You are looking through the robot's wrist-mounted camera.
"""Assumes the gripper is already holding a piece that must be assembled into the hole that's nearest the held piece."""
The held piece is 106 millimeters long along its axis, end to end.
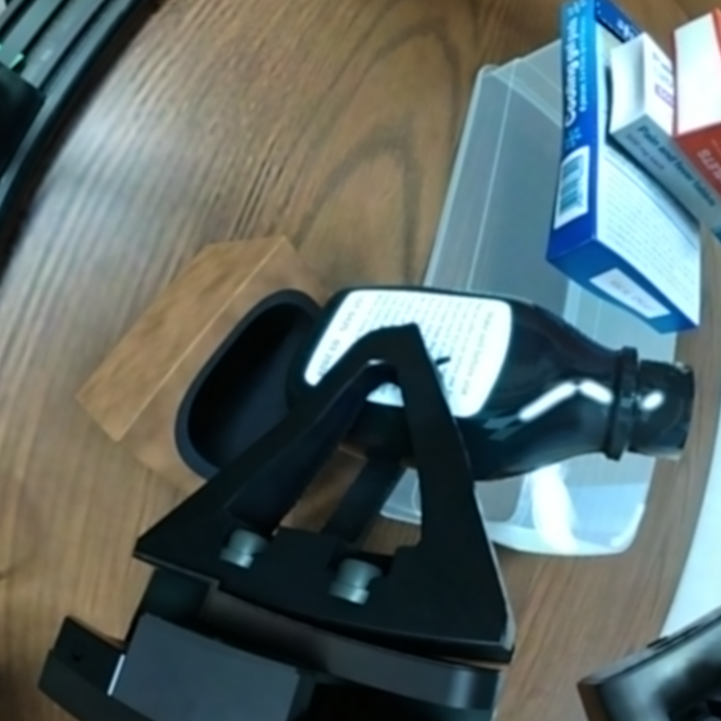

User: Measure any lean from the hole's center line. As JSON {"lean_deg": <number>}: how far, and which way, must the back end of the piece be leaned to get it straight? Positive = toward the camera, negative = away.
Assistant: {"lean_deg": 15}

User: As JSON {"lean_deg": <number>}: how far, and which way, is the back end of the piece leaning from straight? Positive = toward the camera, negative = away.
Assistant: {"lean_deg": -15}

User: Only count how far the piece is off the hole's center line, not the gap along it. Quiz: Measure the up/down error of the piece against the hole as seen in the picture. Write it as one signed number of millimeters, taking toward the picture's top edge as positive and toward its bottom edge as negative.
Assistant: +13.8 mm

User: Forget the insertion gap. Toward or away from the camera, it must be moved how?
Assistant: Toward the camera

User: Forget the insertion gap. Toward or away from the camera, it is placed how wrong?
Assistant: Too far away from the camera

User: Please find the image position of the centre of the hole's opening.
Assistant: [261, 386]

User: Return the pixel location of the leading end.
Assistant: [324, 357]

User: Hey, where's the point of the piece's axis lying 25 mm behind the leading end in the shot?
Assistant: [395, 369]

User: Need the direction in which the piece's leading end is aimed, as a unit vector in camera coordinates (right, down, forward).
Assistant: [-0.85, -0.10, 0.51]

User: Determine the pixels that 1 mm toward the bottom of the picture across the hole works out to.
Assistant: 3.2

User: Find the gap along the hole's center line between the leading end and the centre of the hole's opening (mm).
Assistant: 7.8

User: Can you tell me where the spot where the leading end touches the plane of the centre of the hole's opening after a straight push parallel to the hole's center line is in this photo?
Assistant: [309, 354]

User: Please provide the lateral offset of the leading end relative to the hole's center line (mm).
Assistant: 20.7
